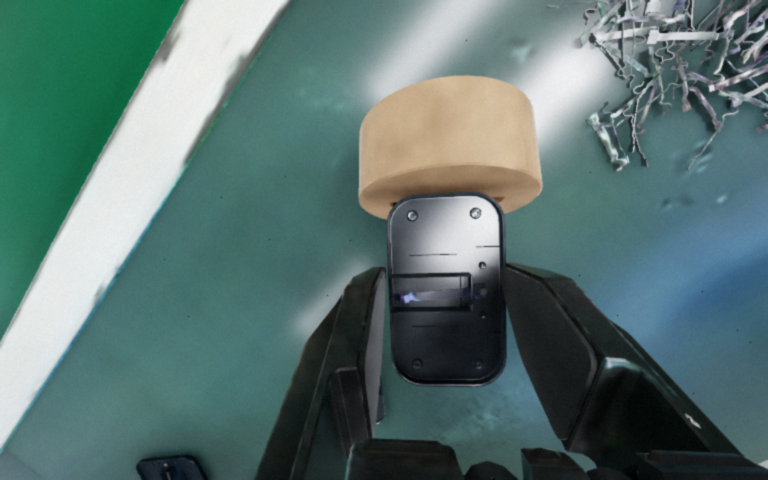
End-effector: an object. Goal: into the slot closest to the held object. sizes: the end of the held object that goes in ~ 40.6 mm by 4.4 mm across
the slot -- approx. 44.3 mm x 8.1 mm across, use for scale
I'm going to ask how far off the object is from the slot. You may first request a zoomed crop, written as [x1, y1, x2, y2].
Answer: [210, 20, 670, 480]
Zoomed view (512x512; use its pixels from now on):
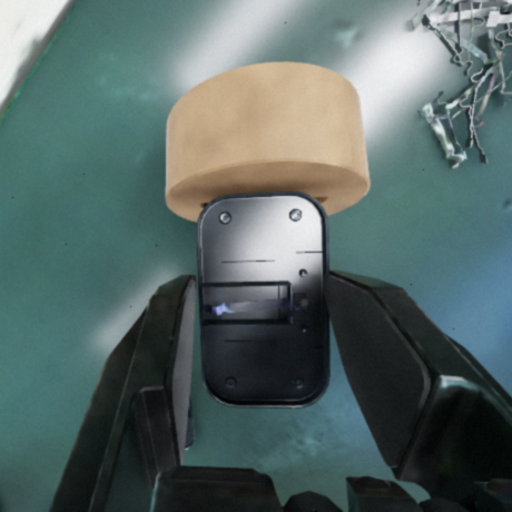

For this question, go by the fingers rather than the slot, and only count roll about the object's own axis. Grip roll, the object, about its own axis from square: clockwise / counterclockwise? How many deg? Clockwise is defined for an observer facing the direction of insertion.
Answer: 0 degrees

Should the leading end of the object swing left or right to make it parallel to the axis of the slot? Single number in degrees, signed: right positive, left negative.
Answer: -1

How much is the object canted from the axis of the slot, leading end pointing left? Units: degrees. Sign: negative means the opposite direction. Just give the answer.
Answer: -1

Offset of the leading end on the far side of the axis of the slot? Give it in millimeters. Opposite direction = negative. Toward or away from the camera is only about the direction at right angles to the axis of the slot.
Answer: -16

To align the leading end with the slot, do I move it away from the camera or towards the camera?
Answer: away

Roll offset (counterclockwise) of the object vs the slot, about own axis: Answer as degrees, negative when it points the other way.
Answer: -3

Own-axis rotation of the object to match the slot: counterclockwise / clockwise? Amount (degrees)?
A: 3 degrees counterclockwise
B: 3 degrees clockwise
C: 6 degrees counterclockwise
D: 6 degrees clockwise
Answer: A

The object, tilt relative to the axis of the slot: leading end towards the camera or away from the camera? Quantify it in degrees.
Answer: towards, 16 degrees

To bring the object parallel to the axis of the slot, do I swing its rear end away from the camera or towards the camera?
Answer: towards
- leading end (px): x=259, y=193
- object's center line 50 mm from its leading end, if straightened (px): x=267, y=361
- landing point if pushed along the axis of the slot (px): x=259, y=187
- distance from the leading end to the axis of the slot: 16 mm
